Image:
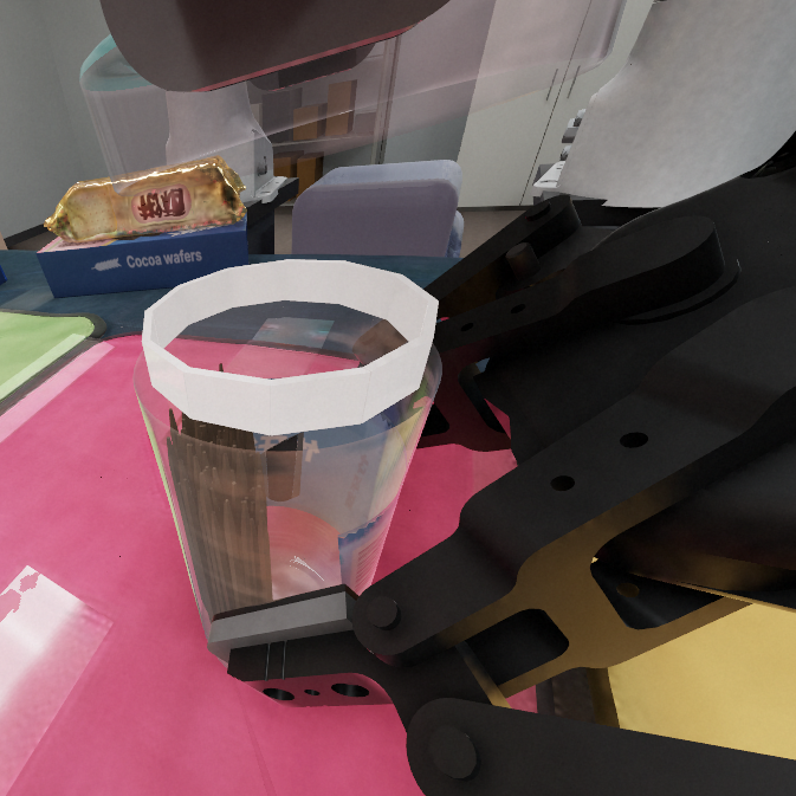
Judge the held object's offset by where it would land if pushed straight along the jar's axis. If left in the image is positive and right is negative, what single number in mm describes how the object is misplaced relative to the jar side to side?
-5 mm

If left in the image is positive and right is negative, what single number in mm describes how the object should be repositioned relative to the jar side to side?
+5 mm

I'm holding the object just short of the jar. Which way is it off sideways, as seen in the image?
Right.

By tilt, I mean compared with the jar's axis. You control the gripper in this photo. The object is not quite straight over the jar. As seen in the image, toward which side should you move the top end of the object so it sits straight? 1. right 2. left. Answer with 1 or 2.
1

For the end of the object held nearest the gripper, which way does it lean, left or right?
left

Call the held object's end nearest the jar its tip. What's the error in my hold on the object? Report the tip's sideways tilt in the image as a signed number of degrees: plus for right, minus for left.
7°
